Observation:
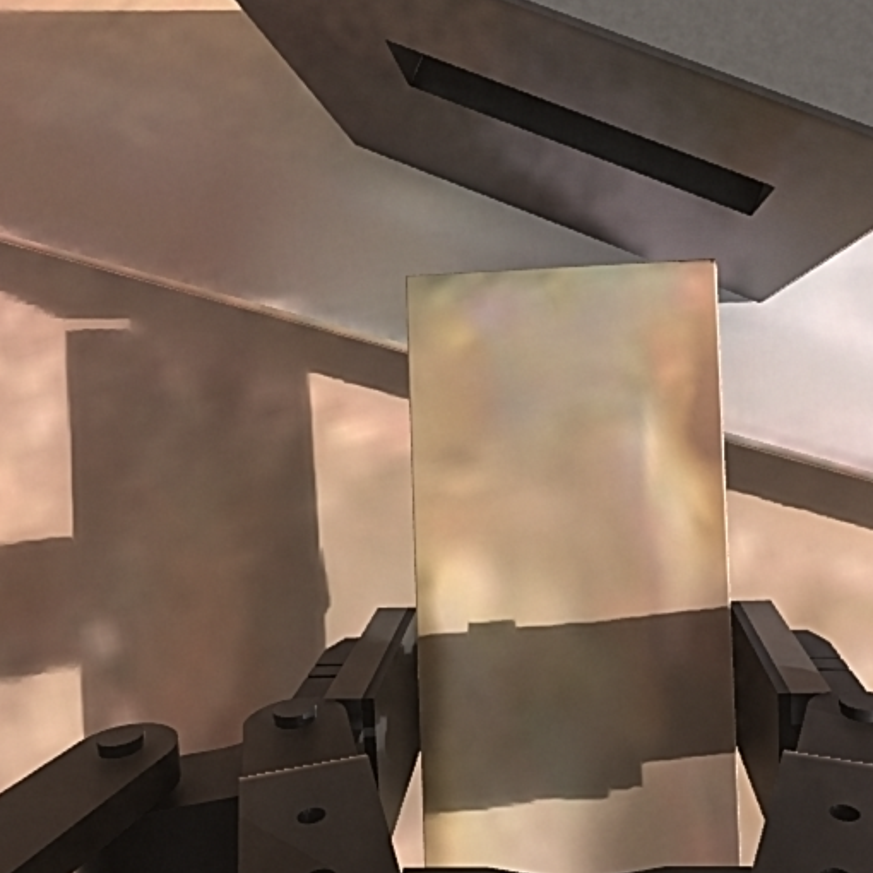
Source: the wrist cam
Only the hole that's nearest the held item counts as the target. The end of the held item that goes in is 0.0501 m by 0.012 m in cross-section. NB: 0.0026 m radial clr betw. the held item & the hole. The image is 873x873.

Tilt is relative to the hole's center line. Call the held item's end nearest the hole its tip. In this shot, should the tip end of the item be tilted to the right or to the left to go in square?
It should be tilted to the right.

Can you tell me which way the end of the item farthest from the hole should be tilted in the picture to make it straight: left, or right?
Left

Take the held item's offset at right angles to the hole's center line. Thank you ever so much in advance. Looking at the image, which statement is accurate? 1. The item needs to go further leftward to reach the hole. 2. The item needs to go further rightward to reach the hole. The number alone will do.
1

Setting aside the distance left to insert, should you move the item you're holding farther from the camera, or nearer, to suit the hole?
Nearer

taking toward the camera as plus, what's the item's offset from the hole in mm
-24.4 mm

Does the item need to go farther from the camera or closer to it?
Closer to the camera, by 24.4 mm.
